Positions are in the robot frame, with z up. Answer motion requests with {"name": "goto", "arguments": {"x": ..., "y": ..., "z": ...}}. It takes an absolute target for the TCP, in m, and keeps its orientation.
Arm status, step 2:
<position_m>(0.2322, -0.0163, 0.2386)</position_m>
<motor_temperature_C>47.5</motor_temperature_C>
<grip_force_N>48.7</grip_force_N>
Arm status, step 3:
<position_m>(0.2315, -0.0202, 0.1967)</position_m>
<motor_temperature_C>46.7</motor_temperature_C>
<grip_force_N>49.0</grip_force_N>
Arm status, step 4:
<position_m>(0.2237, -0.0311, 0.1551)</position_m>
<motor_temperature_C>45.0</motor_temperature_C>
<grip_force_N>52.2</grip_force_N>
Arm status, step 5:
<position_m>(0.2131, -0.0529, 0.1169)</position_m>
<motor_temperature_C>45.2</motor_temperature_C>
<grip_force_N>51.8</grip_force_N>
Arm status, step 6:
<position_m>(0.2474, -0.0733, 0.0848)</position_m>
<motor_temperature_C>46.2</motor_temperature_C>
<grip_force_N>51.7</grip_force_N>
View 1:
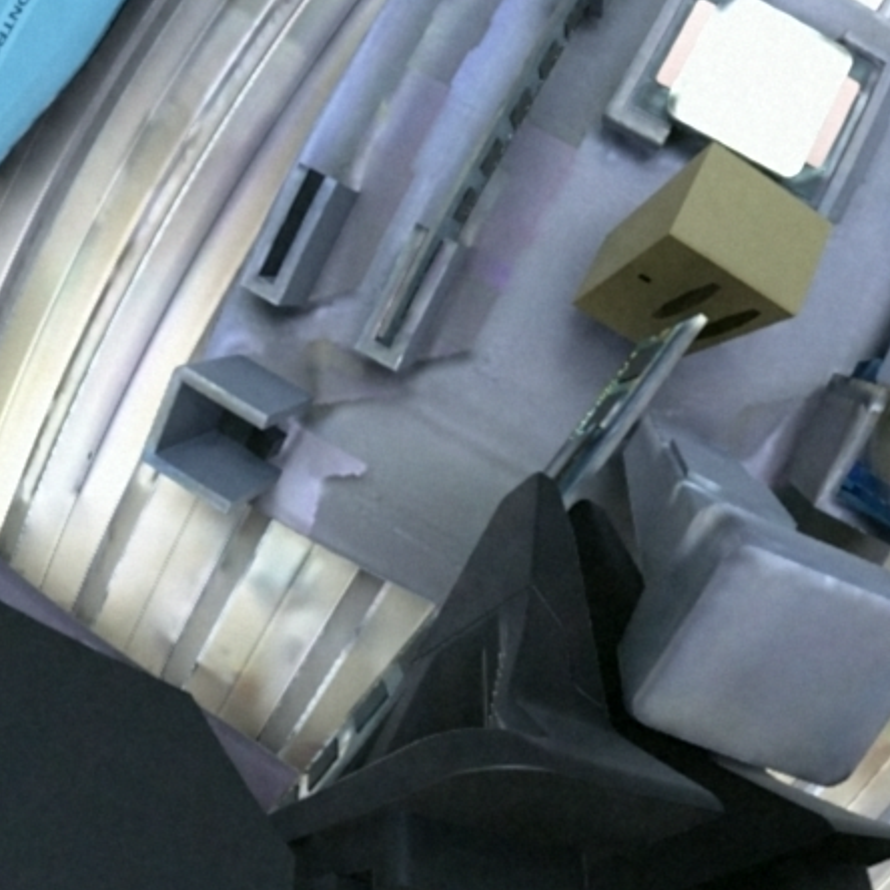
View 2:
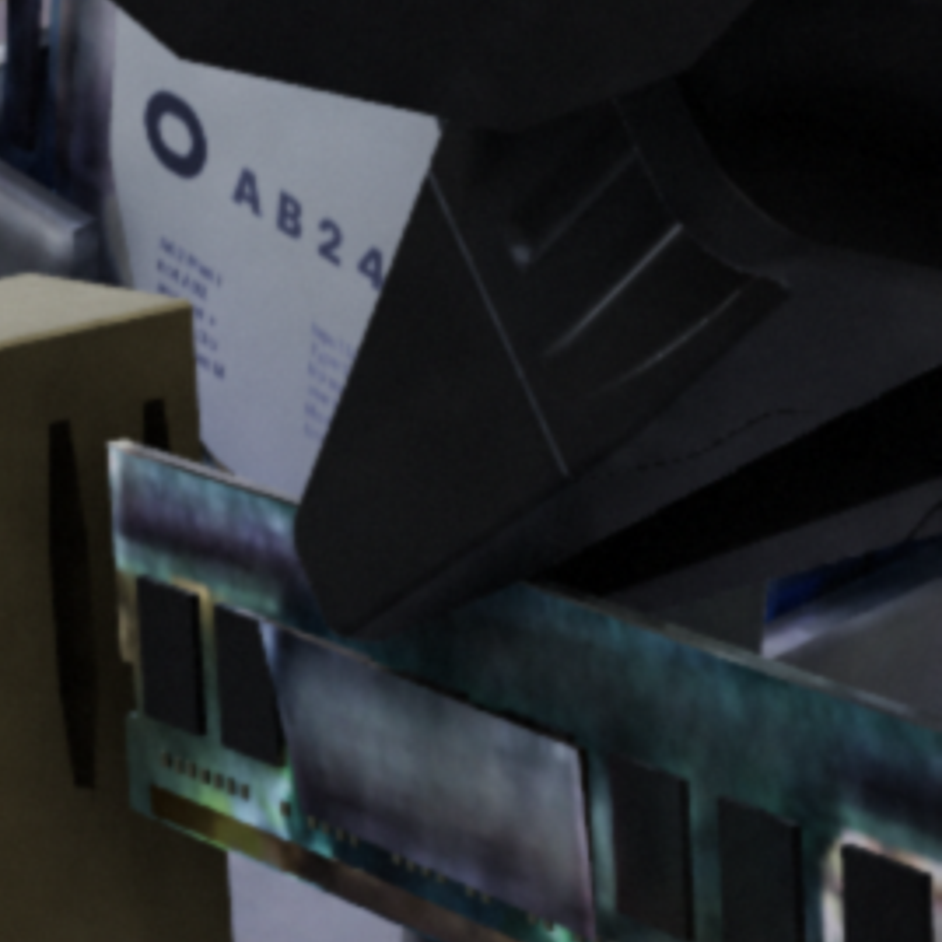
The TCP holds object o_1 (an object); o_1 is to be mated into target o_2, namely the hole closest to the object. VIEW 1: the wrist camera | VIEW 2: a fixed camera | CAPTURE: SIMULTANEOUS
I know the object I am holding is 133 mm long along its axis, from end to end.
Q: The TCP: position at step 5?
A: (0.2131, -0.0529, 0.1169)
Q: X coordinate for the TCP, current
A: 0.2474
